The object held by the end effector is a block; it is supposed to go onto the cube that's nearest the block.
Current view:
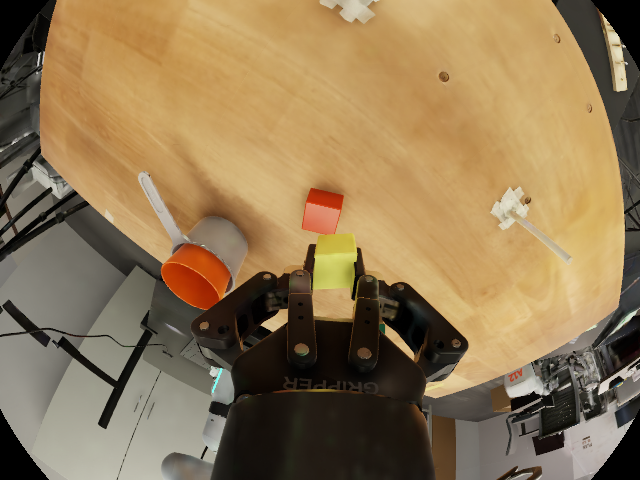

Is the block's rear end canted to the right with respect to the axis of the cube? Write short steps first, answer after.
Leading end at (334, 249)
30 mm back along its center line: (333, 268)
If it were straight, that would be at (329, 277)
The difference has a component of 2.0 px to the right
At about 1.42 px/mm, that's 2.0 / 1.42 = 1.4 mm
Its rear end leans asin(1.4 / 30) = 3° that way, so its leading end points to the left
So: Yes

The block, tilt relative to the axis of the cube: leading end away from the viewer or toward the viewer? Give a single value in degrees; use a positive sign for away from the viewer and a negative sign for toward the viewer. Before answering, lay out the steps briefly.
If it were straight, the block would be seen about 42° from end-on
It's seen about 26° from end-on
Its rear end leans 42 - 26 = 16° toward the viewer, so its leading end points away from the viewer
So: +16

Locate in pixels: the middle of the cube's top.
(320, 220)

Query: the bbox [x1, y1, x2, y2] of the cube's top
[301, 201, 341, 237]

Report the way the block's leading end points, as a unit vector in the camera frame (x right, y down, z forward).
[0.06, -0.40, 0.91]

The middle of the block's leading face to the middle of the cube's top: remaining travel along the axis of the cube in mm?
37.9 mm

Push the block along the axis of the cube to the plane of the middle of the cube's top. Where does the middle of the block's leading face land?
(338, 222)
